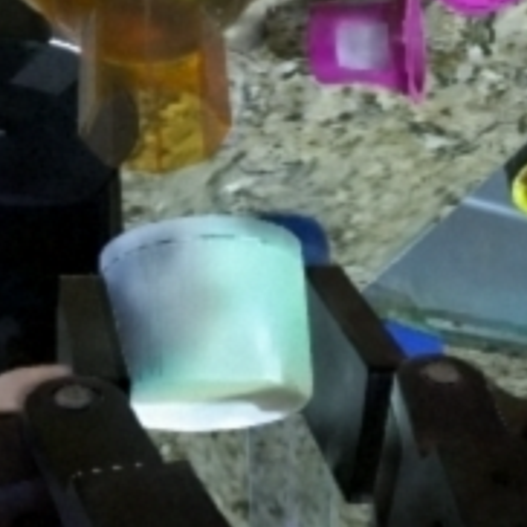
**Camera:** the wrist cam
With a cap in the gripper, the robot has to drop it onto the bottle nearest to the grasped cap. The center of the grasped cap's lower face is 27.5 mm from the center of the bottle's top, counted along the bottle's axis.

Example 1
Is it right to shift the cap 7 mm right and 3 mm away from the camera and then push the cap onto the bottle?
Not yet. That move goes the wrong way. Tilt the cap's back end 8 degrees towards the camera, pivoting on its leading end. Move the cap 7 mm left and 3 mm away from the camera. Then slide it straight on.

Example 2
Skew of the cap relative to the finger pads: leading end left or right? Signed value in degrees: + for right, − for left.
3

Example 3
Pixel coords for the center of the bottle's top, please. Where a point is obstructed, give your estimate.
(155, 130)

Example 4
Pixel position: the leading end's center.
(200, 256)

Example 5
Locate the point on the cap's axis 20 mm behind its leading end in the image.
(204, 378)

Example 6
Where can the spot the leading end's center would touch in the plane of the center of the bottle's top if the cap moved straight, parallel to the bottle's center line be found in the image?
(192, 117)

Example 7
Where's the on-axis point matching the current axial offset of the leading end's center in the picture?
(159, 268)

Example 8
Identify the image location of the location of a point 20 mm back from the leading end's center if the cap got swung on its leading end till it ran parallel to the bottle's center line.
(205, 372)
